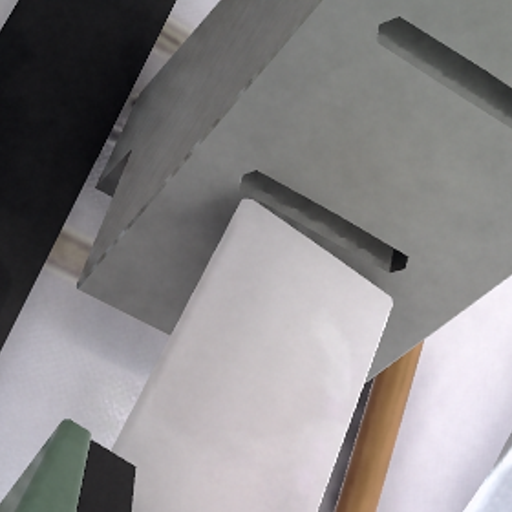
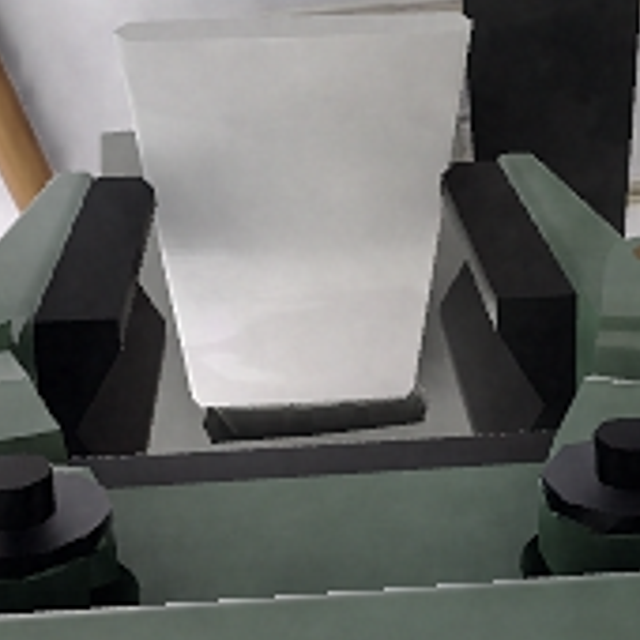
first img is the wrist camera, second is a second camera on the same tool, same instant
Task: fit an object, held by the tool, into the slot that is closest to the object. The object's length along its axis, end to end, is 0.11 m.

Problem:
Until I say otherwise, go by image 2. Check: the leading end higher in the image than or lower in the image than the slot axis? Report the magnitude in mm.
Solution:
Higher, 2 mm
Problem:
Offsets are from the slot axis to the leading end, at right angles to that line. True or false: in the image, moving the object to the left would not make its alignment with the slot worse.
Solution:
False
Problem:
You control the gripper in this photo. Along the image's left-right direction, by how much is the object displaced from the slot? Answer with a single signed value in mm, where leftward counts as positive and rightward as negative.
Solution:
+1 mm
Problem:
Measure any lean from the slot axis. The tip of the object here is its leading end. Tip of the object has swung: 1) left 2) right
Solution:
1
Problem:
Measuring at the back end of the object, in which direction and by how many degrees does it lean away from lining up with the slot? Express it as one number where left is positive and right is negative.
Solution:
-7°
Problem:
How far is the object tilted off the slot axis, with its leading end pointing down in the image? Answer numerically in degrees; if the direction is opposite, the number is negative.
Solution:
+6
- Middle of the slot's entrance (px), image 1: (325, 223)
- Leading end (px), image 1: (319, 252)
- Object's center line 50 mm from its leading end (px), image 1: (220, 478)
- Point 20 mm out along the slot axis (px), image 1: (307, 304)
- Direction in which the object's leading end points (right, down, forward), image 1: [0.29, -0.68, 0.67]
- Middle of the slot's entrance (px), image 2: (315, 414)
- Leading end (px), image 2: (304, 393)
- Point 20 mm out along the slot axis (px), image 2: (300, 385)
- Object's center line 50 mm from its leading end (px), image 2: (301, 271)
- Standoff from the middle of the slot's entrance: 5 mm
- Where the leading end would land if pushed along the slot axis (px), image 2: (308, 400)
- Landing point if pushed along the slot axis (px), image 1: (323, 232)
